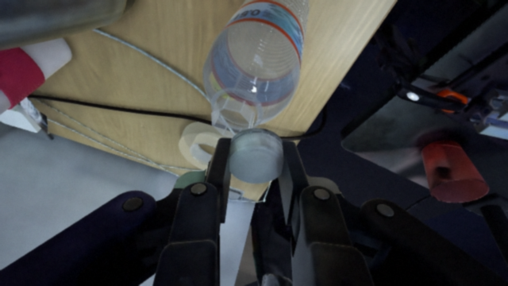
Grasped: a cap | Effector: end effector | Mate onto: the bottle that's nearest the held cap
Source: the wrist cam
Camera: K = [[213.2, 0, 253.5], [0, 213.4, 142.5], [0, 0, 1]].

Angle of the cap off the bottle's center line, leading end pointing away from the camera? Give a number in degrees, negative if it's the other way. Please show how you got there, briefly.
Leading end at (256, 149)
10 mm back along its center line: (256, 163)
If it were straight, that would be at (252, 164)
The difference has a component of 2.0 px towards the camera
At about 1.16 px/mm, that's 2.0 / 1.16 = 1.7 mm
Its rear end leans asin(1.7 / 10) = 10° that way, so its leading end points away from the camera
Final answer: 10

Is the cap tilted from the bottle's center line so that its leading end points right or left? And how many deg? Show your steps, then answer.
Leading end at (256, 149)
10 mm back along its center line: (256, 163)
If it were straight, that would be at (252, 164)
The difference has a component of 3.6 px right
At about 2.03 px/mm, that's 3.6 / 2.03 = 1.8 mm
Its rear end leans asin(1.8 / 10) = 10° that way, so its leading end points left
Final answer: 10° left

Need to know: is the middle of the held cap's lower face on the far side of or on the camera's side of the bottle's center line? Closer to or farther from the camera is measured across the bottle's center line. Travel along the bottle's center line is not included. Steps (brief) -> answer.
Leading end at (256, 149), bottle at (231, 124)
Gap along the axis ≈ 8.9 mm
Pushed straight on, it lands at (259, 137)
Its miss has a component of 2.9 px away from the camera
Scale that way ≈ 1.23 px/mm
Offset = 2.9 / 1.23 = 2.4 mm
Final answer: far side
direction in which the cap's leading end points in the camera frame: [0.00, -0.67, 0.74]
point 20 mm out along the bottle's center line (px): (219, 152)
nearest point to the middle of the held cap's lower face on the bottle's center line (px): (226, 136)
